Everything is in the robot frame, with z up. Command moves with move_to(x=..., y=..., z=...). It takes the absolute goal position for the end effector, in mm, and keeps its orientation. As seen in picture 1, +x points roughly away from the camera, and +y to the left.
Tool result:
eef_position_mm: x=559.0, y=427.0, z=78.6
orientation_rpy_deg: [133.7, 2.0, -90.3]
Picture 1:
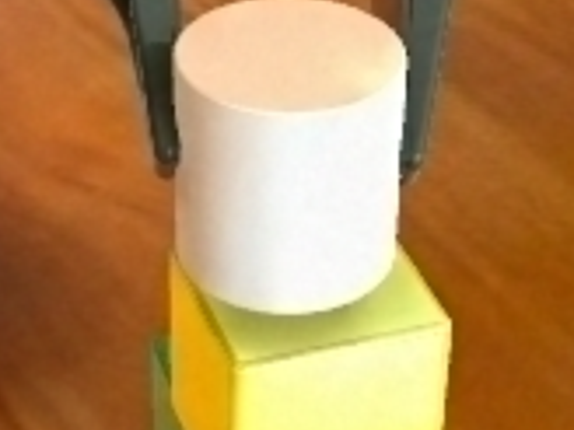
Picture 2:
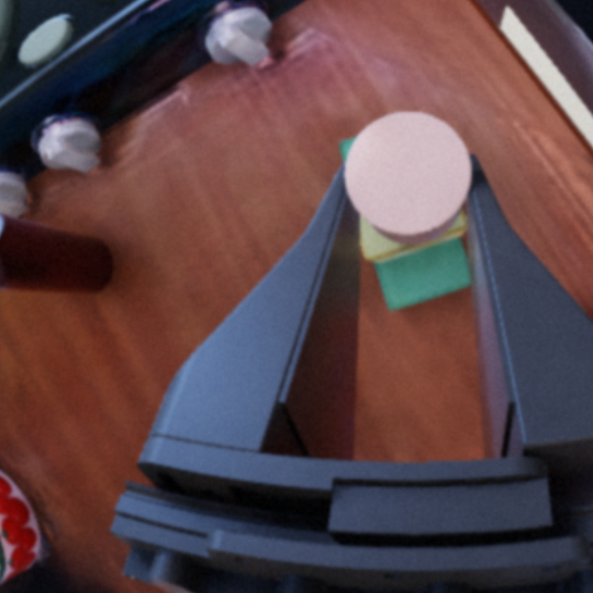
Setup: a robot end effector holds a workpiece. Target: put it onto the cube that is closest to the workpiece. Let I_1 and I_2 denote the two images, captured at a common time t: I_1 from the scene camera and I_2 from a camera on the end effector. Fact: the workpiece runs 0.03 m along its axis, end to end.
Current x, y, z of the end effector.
x=559.0, y=427.0, z=78.6

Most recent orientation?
[133.7, 2.0, -90.3]

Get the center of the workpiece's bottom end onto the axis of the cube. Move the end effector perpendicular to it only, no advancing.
move_to(x=559.4, y=423.8, z=78.6)
